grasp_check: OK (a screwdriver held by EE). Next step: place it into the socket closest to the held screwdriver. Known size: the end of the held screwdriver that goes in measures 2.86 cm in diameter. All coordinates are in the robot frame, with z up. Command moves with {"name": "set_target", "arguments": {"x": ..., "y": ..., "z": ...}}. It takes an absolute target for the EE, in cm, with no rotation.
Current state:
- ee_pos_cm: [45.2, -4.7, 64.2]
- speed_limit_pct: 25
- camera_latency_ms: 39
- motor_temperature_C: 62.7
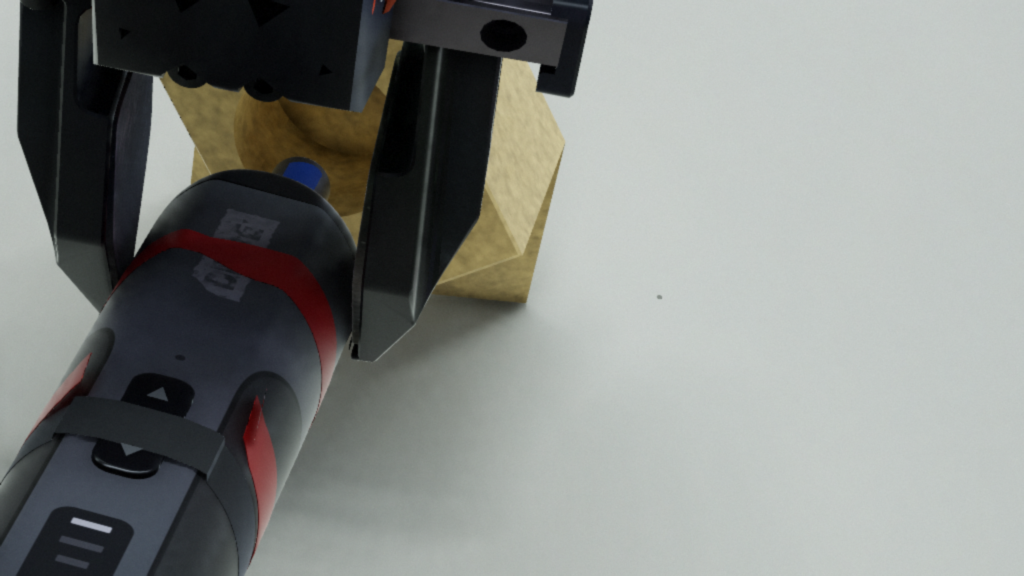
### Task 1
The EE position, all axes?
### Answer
[45.2, -4.7, 64.2]
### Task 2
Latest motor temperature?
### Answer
62.7 C
